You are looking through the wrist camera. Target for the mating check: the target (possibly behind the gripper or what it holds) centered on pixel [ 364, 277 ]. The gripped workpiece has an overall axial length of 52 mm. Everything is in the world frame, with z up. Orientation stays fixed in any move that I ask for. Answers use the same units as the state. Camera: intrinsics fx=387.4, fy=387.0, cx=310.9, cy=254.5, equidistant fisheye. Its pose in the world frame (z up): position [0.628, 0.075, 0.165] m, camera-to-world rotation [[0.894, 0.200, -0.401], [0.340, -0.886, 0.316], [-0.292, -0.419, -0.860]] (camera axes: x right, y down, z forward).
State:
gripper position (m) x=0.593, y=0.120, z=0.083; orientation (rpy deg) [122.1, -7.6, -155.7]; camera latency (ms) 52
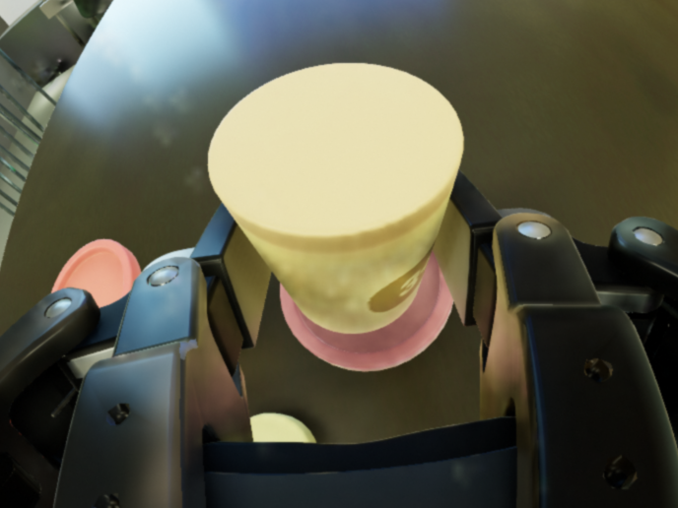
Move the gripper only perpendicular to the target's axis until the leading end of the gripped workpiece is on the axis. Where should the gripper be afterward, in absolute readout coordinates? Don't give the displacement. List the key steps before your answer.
Now at x=0.593, y=0.120, z=0.083
Move by x=0.002, y=0.001, z=0.000
x: 0.593 + 0.002 = 0.595
y: 0.120 + 0.001 = 0.121
z: 0.083 + 0.000 = 0.083
Answer: x=0.595, y=0.121, z=0.083
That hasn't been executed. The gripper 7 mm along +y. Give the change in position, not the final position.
x=0.000, y=0.007, z=0.000
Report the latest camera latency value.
52 ms
